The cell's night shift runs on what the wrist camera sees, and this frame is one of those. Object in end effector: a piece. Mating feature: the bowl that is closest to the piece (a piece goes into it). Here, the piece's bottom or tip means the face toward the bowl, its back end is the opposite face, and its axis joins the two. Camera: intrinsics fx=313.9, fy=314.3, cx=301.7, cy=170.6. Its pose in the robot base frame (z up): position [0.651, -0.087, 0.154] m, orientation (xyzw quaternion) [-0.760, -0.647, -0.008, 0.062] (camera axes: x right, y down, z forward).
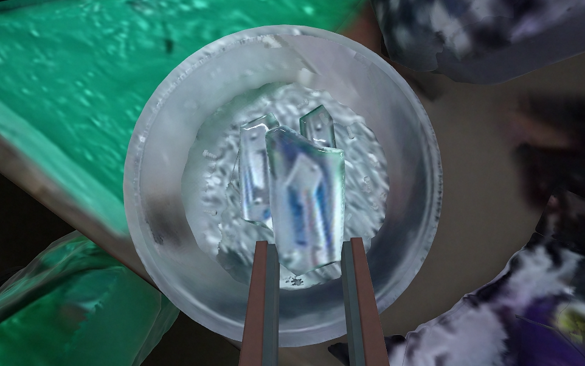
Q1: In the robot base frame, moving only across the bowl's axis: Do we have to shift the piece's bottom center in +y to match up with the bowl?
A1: No
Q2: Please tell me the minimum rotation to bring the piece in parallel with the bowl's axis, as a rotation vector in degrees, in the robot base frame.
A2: [-7, -15, 0]
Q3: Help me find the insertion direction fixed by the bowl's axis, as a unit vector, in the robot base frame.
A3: [0.00, 0.00, -1.00]
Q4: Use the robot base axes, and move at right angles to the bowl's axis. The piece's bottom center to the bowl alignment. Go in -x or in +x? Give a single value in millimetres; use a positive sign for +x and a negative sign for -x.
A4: -15.9
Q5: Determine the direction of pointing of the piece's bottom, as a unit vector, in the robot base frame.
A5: [-0.26, 0.12, -0.96]
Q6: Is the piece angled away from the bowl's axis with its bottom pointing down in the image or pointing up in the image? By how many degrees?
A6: Up, 16.1°
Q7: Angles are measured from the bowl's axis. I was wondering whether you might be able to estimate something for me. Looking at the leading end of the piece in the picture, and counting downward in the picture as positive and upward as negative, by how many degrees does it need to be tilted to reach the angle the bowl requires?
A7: +16.1°
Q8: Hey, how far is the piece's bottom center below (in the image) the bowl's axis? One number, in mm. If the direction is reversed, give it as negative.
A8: +15.2
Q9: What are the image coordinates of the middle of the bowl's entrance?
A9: (290, 179)
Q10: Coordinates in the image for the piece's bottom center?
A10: (306, 214)
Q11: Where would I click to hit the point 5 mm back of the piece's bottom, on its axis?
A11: (307, 218)
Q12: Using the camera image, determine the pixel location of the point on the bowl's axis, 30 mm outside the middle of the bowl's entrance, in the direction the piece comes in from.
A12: (295, 174)
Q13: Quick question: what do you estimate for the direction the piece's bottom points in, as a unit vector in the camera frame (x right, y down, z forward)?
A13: [-0.01, -0.20, 0.98]
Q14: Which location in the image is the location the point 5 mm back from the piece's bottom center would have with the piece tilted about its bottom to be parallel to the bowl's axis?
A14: (308, 214)
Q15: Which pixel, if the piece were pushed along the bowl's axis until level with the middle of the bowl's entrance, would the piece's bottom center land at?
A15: (303, 212)
